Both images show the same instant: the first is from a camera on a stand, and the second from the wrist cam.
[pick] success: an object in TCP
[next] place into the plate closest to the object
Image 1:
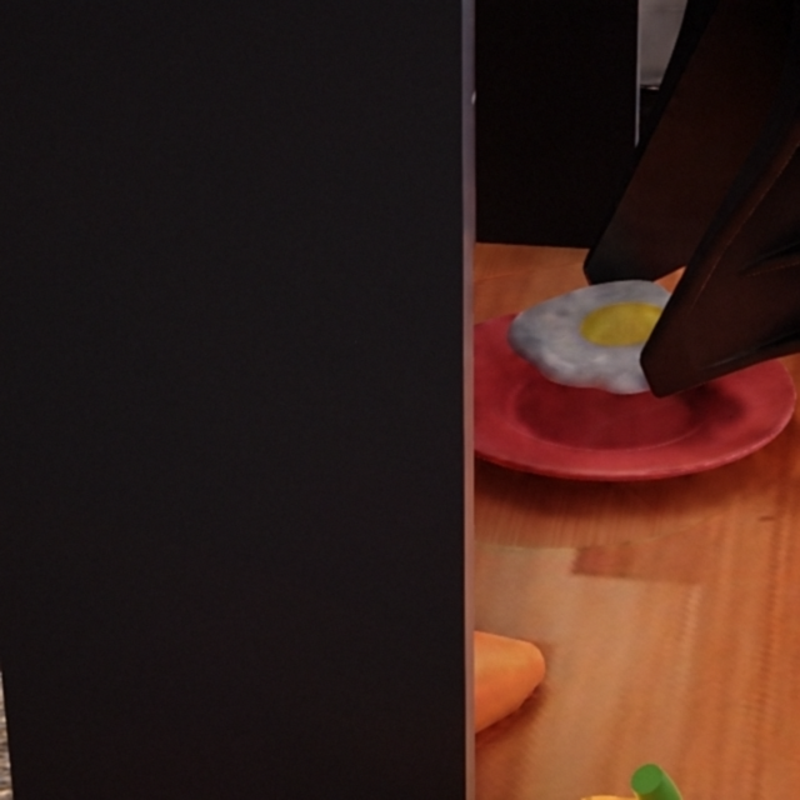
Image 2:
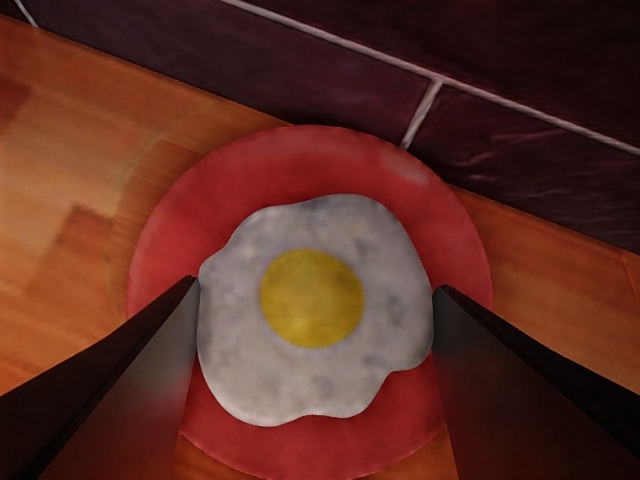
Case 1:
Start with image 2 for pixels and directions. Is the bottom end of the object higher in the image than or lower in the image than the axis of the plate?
Lower
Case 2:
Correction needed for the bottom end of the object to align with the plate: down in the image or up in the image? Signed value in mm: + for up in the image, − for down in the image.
+5.0
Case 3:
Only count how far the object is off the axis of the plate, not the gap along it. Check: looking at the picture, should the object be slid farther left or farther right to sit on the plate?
Farther right
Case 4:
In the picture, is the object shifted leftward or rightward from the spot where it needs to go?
It's shifted leftward.
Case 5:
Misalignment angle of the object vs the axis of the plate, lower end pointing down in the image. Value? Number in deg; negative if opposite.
+4
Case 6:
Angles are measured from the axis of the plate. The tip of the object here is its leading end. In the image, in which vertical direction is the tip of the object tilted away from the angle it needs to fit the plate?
Down
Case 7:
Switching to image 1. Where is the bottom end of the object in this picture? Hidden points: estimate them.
(626, 347)
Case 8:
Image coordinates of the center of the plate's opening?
(603, 383)
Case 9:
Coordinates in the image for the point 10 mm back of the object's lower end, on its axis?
(624, 310)
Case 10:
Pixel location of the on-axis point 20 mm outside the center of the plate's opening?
(605, 310)
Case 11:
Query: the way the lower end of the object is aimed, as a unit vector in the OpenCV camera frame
[0.09, 0.89, 0.45]
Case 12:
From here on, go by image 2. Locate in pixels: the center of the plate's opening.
(318, 289)
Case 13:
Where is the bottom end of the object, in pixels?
(312, 303)
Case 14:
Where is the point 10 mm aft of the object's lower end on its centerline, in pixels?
(315, 293)
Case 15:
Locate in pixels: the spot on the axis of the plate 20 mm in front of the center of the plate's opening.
(324, 275)
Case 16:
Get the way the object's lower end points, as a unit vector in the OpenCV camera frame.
[-0.08, 0.33, 0.94]
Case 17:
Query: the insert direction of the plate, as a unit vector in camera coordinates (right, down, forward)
[-0.07, 0.26, 0.96]
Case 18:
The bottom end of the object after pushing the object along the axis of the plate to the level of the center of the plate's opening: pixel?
(310, 308)
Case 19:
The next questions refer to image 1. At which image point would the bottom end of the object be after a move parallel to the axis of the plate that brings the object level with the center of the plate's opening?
(625, 385)
